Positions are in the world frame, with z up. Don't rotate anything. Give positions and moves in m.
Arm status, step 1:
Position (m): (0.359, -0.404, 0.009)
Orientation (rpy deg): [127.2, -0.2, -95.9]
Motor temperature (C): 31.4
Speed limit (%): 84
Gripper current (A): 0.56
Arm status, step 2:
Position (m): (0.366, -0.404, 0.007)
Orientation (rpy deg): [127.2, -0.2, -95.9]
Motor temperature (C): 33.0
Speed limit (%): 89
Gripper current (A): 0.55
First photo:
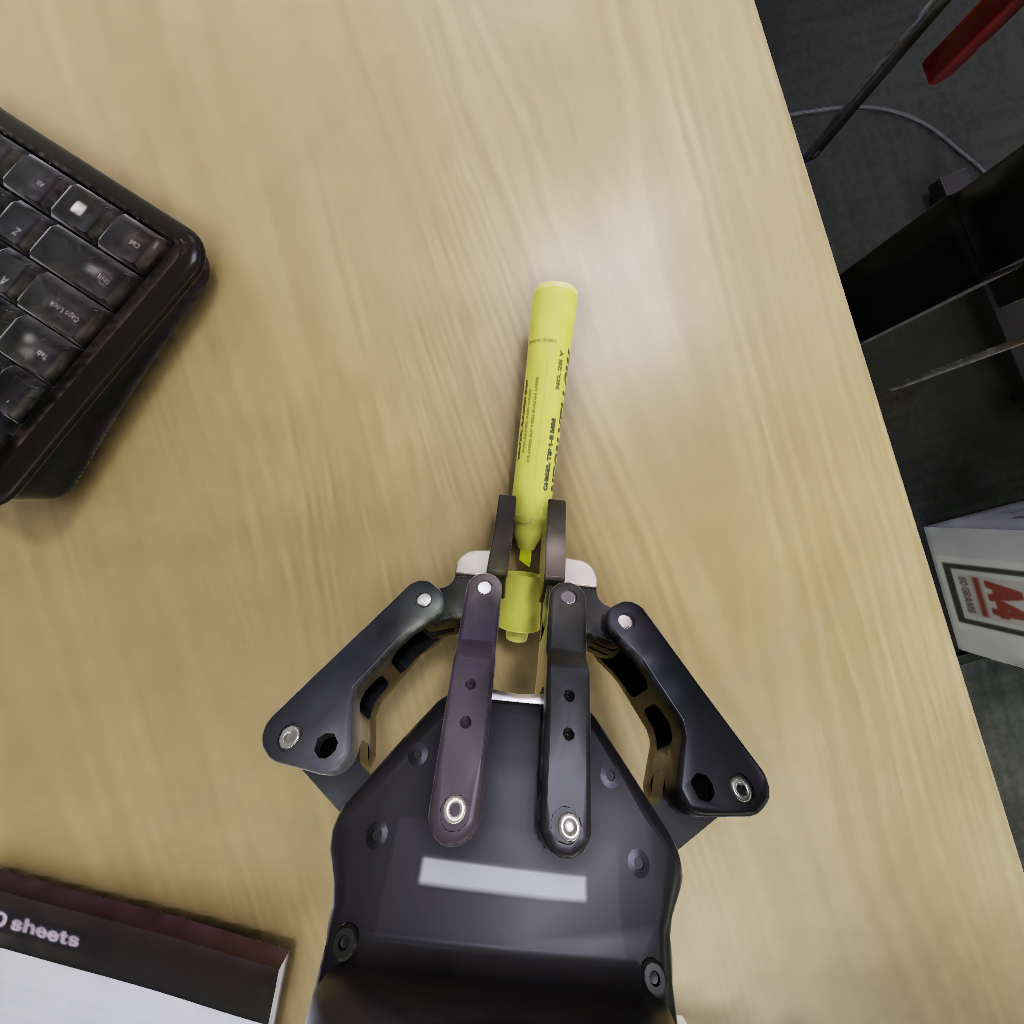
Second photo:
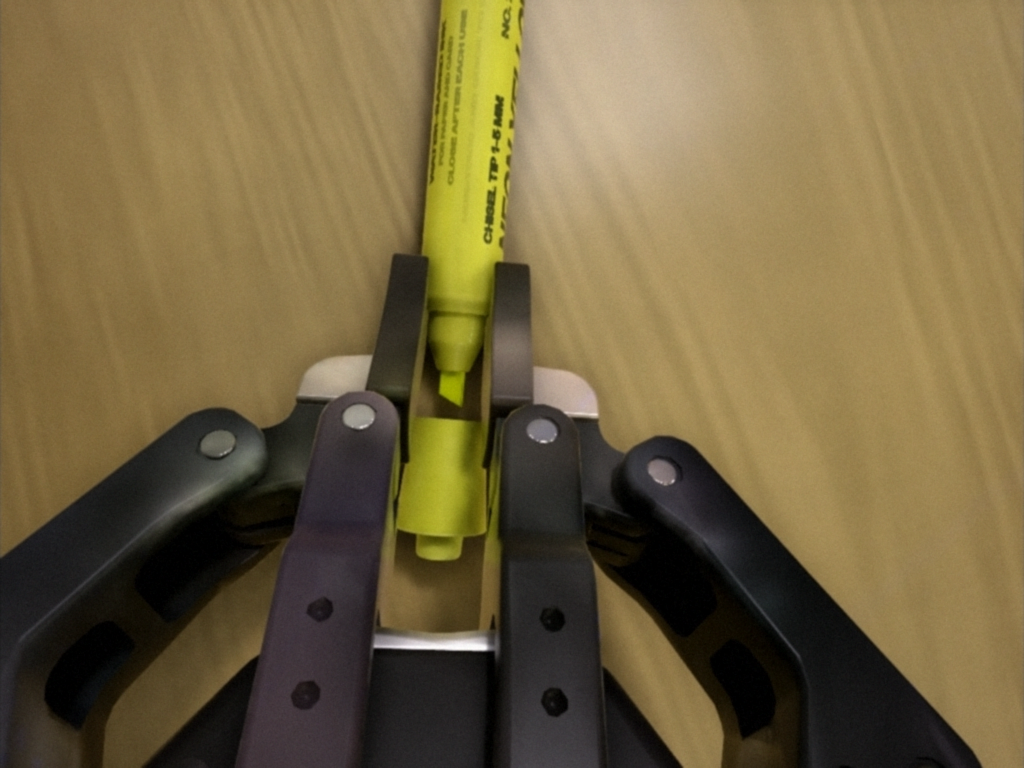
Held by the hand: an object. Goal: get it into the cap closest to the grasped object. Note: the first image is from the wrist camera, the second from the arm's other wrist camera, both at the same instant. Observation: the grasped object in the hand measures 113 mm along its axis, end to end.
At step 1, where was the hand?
(0.359, -0.404, 0.009)
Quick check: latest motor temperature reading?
33.0 C
